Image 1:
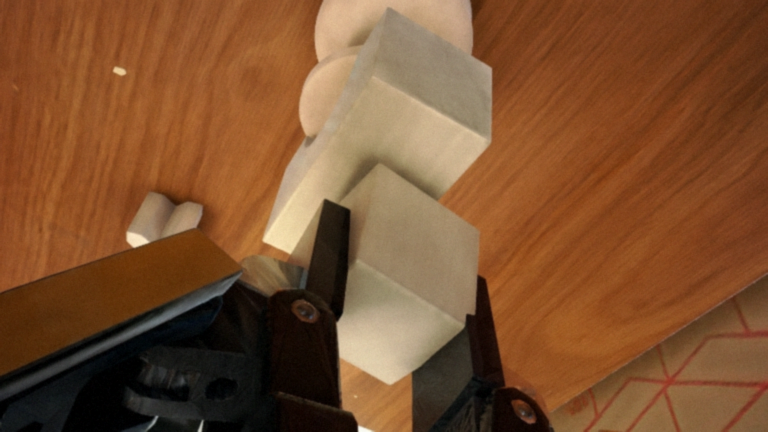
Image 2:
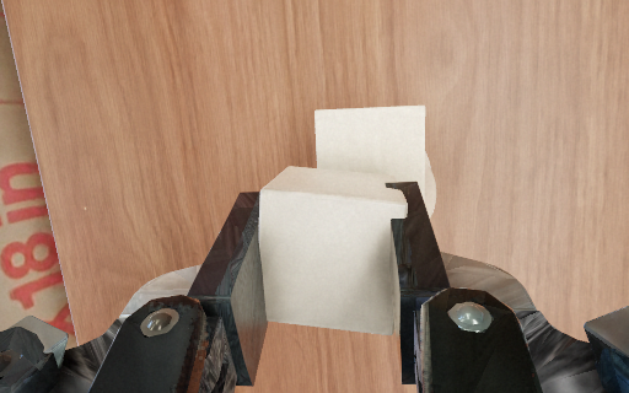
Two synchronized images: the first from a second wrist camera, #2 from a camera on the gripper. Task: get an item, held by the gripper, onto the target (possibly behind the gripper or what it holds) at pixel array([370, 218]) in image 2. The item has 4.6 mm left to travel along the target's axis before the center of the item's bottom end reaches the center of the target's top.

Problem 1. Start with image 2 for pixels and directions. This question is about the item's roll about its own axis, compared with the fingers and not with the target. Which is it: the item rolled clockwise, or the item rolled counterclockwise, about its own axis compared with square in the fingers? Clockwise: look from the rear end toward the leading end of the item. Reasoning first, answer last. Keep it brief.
Across its leading end, its midline runs from (284, 216) to (391, 227)
Square in the fingers, that would run from (285, 223) to (391, 219)
So it's rolled about 8° clockwise
So: clockwise
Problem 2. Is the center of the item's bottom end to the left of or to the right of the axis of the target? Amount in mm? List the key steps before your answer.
Leading end at (337, 221), target at (370, 218)
Gap along the axis ≈ 4.6 mm
Pushed straight on, it lands at (338, 217)
Its miss has a component of 32.2 px left
Scale that way ≈ 3.59 px/mm
Offset = 32.2 / 3.59 = 9.0 mm
So: 9.0 mm left
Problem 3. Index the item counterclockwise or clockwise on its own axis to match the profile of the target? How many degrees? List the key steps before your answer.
Across its leading end, its midline runs from (284, 216) to (391, 227)
Matched to the target, that would run from (284, 222) to (391, 220)
So it's rolled about 7° clockwise
So: 7 degrees counterclockwise
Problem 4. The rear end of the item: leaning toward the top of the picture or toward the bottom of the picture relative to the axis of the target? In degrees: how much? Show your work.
Leading end at (337, 221)
20 mm back along its center line: (332, 247)
If it were straight, that would be at (329, 245)
The difference has a component of 1.8 px toward the bottom of the picture
At about 4.33 px/mm, that's 1.8 / 4.33 = 0.4 mm
Its rear end leans asin(0.4 / 20) = 1° that way, so its leading end points toward the top of the picture
So: 1 degree down
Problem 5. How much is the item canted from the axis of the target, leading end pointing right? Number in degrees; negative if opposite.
-2
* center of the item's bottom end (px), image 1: (394, 228)
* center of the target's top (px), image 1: (364, 197)
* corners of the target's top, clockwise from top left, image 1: (371, 75), (493, 143), (359, 287), (260, 241)
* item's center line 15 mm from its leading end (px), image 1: (383, 276)
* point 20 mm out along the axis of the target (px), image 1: (349, 261)
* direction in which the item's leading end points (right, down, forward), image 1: [0.16, -0.67, 0.72]
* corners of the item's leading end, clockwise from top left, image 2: (287, 165), (397, 175), (385, 275), (282, 264)
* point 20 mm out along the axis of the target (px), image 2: (370, 240)
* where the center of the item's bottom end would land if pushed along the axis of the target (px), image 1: (396, 215)
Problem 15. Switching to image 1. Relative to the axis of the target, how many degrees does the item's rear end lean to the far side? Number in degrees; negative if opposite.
-2
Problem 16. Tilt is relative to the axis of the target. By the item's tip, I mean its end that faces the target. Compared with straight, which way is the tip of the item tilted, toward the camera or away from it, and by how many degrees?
Away from the camera, 2°
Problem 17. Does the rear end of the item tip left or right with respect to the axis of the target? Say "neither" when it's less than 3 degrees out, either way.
neither
